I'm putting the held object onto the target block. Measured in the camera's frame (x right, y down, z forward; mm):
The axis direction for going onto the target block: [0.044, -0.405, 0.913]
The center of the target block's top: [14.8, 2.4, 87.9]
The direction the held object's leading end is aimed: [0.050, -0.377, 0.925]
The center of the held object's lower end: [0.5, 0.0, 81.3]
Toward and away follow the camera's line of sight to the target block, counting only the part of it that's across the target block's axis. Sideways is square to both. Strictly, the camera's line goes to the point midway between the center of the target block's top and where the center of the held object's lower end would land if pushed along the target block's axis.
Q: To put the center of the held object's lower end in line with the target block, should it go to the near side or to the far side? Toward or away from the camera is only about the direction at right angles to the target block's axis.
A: Far side
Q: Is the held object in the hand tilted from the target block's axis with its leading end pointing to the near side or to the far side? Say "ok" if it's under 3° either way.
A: ok
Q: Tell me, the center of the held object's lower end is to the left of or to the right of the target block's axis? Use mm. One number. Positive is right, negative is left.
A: -13.4
